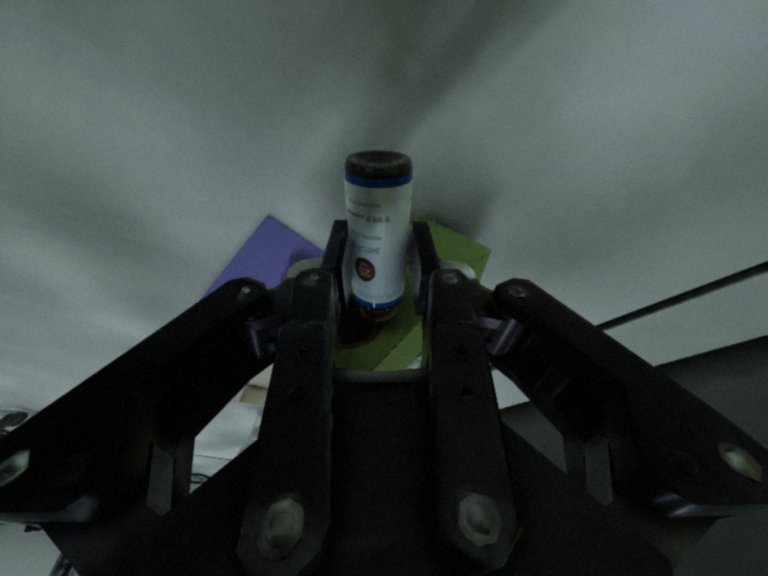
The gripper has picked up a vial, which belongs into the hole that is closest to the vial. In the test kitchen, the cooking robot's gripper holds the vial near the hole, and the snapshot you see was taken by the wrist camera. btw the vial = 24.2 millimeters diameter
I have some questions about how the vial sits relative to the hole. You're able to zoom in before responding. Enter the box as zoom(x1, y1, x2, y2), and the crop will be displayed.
zoom(220, 130, 530, 440)
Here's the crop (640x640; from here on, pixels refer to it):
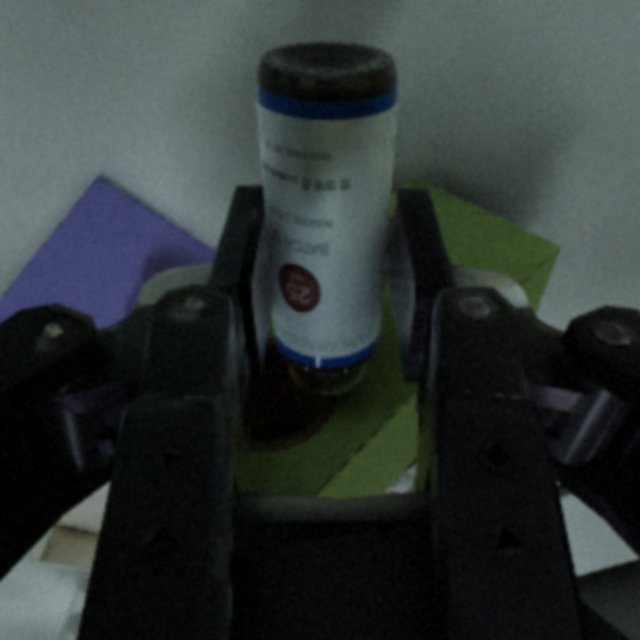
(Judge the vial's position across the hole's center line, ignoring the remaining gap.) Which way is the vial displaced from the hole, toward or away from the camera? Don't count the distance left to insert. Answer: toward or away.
away
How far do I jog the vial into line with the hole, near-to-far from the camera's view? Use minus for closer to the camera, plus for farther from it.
-1.5 mm
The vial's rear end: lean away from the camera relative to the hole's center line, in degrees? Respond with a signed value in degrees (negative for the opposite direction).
9
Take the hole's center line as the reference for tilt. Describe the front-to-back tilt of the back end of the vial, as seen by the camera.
Leaning away from the camera
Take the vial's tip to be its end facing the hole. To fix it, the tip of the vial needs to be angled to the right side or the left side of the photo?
It needs to be angled to the right side.
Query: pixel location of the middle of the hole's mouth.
(269, 390)
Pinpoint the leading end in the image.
(327, 367)
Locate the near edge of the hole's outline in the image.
(271, 441)
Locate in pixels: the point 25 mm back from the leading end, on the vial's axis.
(327, 282)
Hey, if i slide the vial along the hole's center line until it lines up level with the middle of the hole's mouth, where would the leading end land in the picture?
(327, 379)
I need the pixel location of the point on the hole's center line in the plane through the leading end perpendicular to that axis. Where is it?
(267, 378)
